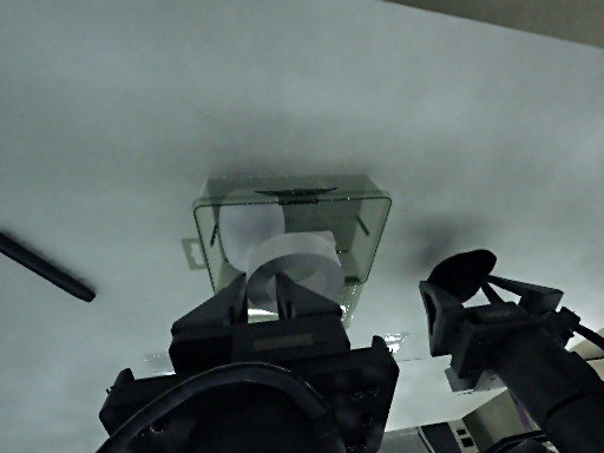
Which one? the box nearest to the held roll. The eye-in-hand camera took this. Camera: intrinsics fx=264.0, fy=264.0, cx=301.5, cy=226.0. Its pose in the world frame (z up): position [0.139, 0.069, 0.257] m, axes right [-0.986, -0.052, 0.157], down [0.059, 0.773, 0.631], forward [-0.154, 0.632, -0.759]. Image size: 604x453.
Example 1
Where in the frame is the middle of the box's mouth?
(296, 252)
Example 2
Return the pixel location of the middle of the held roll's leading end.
(292, 265)
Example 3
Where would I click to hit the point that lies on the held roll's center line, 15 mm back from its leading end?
(295, 280)
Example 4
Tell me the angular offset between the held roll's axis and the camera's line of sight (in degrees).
45.5°
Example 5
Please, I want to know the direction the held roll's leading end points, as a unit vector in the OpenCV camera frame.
[-0.16, -0.59, 0.79]
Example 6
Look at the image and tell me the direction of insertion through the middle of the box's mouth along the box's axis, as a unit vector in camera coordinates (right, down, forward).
[-0.16, -0.63, 0.76]
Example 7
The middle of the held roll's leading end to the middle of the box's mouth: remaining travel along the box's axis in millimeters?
38 mm
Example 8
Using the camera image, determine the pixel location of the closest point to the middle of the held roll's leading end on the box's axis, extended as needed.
(302, 285)
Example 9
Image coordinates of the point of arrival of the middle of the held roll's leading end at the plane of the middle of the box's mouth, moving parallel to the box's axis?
(287, 232)
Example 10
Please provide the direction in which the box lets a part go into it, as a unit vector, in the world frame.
[0.00, 0.00, -1.00]
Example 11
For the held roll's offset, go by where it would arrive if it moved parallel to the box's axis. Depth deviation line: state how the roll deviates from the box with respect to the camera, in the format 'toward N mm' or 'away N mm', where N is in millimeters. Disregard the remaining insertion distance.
toward 26 mm
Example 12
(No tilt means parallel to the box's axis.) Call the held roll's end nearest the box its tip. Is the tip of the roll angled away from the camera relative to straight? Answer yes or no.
yes
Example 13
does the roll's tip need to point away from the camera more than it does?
no
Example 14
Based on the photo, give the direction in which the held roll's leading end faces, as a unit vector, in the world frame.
[0.00, 0.05, -1.00]
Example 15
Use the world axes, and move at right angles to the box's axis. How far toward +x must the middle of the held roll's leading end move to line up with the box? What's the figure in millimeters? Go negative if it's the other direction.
-9
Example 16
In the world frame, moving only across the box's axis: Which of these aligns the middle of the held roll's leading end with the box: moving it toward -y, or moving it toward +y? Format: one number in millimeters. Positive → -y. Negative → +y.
-25
